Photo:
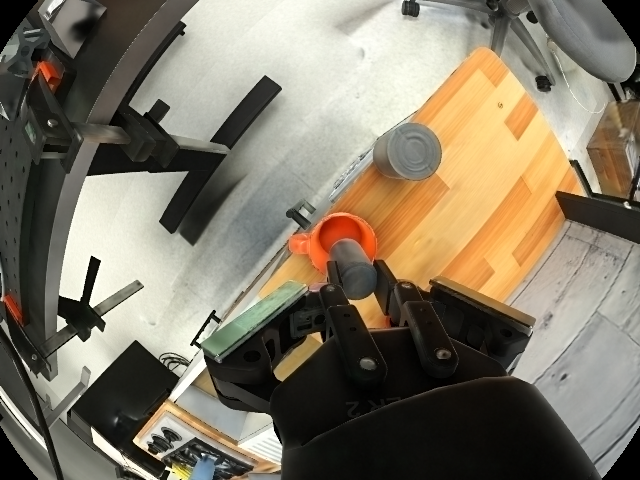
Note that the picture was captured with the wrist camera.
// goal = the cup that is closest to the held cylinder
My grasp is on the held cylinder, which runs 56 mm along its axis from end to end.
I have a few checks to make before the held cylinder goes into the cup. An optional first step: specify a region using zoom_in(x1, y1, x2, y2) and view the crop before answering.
zoom_in(280, 200, 430, 350)
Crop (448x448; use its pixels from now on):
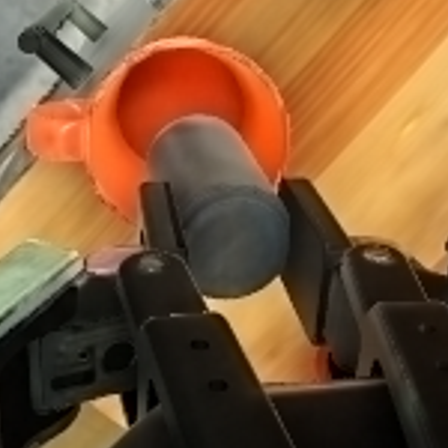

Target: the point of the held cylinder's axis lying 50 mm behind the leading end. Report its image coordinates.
(230, 240)

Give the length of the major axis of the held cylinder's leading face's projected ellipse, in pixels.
102 px

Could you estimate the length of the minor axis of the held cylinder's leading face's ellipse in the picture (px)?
94 px

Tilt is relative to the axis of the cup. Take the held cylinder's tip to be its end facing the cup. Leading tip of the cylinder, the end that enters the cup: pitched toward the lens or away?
Toward the lens

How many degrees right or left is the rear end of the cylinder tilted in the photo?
4.1° right.

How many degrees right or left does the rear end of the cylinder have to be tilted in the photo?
4.1° left.

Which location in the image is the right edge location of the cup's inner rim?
(283, 124)

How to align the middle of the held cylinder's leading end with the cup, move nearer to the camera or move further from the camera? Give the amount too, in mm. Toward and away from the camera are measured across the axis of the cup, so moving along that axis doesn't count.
nearer, 5 mm

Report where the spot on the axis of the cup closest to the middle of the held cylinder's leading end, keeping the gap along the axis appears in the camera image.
(187, 146)

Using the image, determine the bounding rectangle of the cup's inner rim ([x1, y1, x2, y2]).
[89, 48, 283, 234]

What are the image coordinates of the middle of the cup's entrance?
(187, 144)

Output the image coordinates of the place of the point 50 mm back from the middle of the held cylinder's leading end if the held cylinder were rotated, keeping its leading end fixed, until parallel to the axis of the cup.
(212, 235)

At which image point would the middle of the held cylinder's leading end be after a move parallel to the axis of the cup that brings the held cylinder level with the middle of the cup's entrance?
(196, 160)

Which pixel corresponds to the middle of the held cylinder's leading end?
(196, 163)

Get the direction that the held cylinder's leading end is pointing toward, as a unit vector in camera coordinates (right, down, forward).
[-0.05, -0.28, 0.96]
